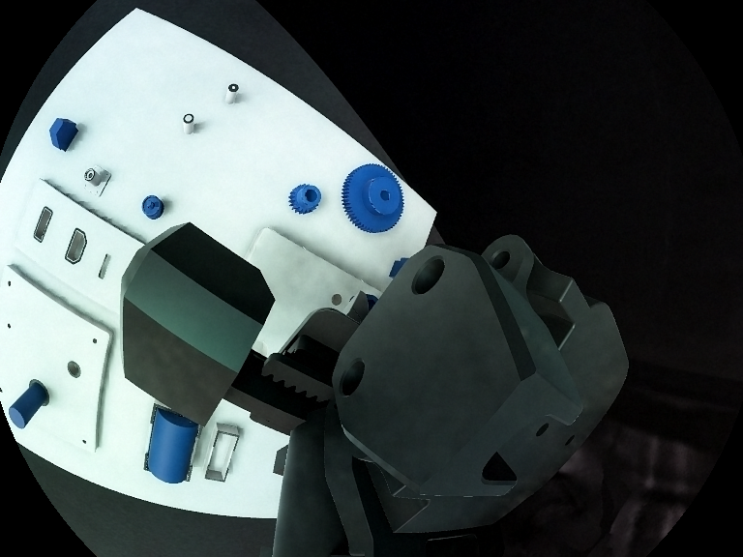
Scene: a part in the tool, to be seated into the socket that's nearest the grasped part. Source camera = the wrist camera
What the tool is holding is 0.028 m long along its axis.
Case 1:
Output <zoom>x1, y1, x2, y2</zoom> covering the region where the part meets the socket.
<zoom>300, 240, 400, 340</zoom>
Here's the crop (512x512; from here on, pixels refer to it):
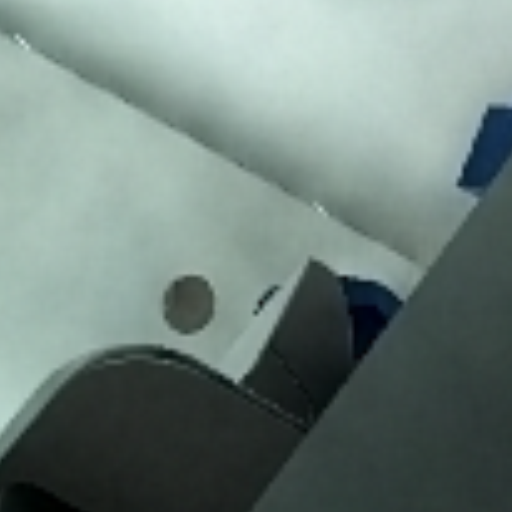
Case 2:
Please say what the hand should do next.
Swing the part's rear end 13 deg away from the viewer, pivoting on its leading end. Shift the part 2.4 mm toward the bottom of the picture. Then slide it straight in.
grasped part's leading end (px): (281, 314)
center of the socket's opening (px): (189, 304)
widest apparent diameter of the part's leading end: 59 px
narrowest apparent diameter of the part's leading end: 56 px
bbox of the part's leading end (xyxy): [253, 285, 309, 343]
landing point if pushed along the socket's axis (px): (193, 289)
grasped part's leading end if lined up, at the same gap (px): (276, 331)
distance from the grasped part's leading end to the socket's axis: 2.4 mm
